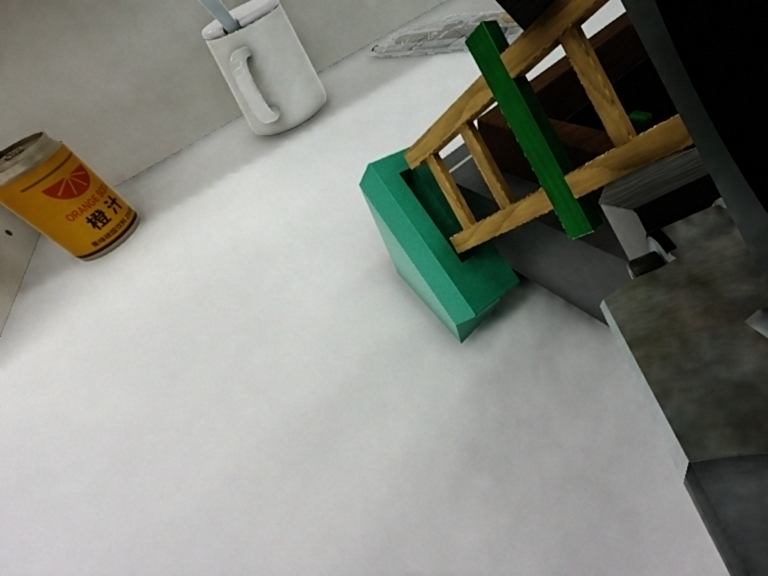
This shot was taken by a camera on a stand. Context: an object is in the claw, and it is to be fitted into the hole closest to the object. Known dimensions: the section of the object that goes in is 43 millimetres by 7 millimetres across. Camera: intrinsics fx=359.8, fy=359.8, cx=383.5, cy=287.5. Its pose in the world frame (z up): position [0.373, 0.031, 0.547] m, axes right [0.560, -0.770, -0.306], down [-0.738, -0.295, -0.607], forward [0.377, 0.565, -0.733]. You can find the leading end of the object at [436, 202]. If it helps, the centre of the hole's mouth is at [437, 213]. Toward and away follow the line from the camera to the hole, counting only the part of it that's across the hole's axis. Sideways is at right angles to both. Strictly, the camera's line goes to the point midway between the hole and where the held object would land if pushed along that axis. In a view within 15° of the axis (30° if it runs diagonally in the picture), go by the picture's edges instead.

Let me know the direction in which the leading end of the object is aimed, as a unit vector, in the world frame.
[-0.12, 0.78, -0.61]
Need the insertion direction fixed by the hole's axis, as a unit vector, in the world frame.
[-0.06, 0.66, -0.75]
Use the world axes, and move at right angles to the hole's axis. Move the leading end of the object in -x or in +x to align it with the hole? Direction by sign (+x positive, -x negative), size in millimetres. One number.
0
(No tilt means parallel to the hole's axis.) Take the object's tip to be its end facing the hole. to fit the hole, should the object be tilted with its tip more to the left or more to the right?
right
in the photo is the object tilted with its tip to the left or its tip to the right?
left
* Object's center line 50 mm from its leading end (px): [549, 121]
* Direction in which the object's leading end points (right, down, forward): [-0.48, 0.23, 0.84]
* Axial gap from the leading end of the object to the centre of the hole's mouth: 5 mm
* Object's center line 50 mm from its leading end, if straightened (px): [522, 101]
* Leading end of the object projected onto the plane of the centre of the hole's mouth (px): [430, 208]
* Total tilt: 11°
